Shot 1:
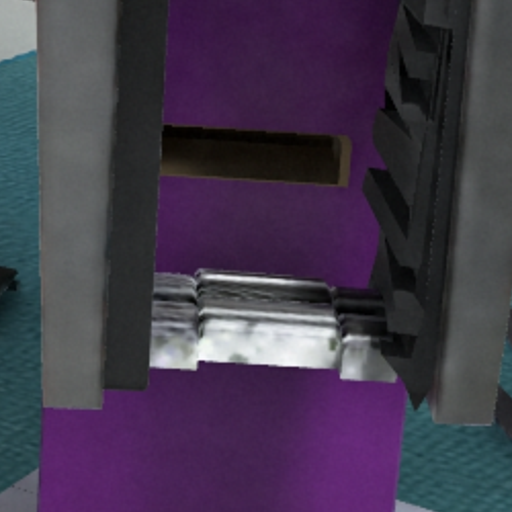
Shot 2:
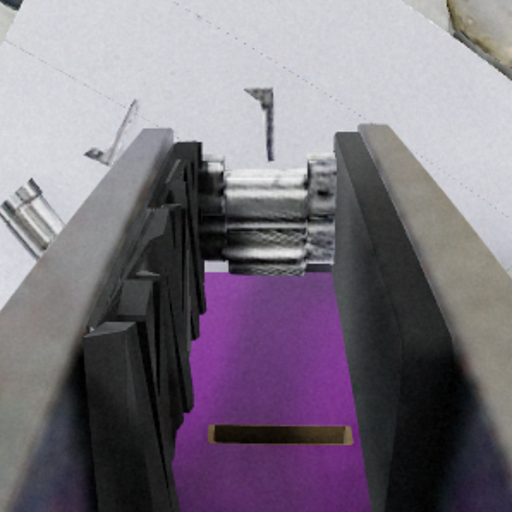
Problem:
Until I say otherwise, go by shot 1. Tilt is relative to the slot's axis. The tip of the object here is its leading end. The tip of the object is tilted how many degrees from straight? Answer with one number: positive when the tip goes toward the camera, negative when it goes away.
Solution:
-6°
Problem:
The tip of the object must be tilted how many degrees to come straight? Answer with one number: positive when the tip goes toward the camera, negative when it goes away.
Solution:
+6°
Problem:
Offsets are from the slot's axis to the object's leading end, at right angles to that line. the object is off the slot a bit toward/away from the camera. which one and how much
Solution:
away, 2.1 mm
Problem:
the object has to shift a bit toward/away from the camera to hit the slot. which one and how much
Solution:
toward, 2.1 mm
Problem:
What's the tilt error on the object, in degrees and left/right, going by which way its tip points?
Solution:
2° left
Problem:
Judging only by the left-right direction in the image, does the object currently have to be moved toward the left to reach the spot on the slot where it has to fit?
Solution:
Yes
